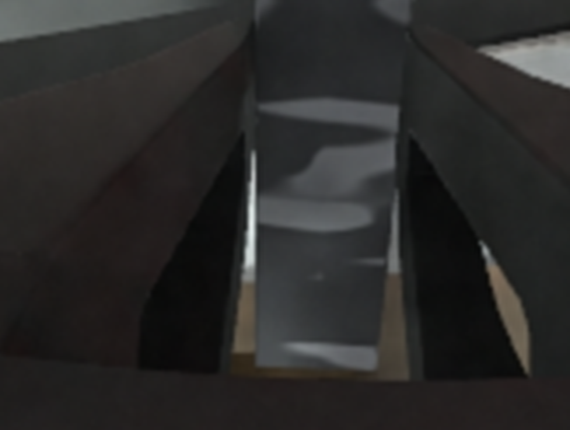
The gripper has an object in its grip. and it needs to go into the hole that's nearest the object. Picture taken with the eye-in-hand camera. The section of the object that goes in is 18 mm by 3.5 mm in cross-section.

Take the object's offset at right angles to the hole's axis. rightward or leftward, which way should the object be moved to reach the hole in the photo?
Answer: leftward

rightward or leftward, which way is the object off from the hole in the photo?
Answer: rightward

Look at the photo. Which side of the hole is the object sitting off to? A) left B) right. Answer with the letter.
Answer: B

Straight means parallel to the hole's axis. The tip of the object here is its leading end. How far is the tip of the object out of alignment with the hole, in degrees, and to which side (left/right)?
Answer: 4.6 degrees, left

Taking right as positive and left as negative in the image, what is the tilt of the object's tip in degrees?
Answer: -4.6°

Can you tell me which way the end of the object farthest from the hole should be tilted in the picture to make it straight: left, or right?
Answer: Left
